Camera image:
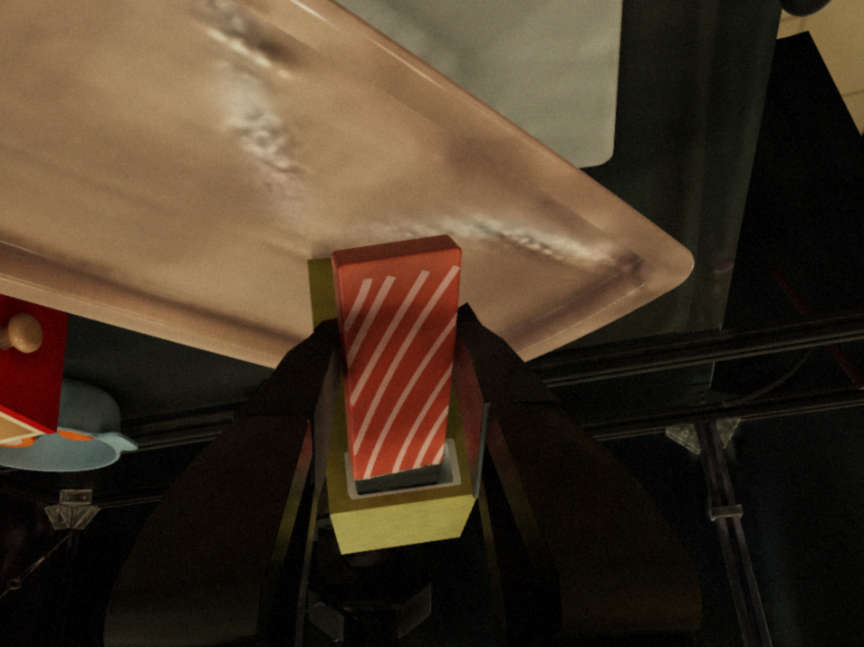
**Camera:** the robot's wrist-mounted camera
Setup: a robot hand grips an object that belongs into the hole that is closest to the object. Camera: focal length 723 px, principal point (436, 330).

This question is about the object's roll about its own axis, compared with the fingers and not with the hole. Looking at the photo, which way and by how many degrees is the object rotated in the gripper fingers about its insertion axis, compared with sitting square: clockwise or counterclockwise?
counterclockwise, 12°
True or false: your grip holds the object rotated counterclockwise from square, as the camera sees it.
True
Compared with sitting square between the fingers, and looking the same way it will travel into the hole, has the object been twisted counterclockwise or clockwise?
counterclockwise
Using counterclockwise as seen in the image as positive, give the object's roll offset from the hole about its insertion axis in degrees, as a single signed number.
5
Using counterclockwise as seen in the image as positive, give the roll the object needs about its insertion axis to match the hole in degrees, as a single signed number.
-5
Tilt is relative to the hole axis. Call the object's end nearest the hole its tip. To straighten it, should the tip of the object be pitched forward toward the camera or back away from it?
The tip should be pitched back away from the camera.
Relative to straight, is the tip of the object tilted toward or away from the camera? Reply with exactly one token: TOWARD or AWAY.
TOWARD
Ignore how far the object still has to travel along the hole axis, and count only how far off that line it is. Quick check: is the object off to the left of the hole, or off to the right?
It's off to the left.
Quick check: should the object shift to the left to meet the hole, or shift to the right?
It should shift to the right.
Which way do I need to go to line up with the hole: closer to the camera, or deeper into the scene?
Closer to the camera.
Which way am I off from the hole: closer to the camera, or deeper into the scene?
Deeper into the scene.
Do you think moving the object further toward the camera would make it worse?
No
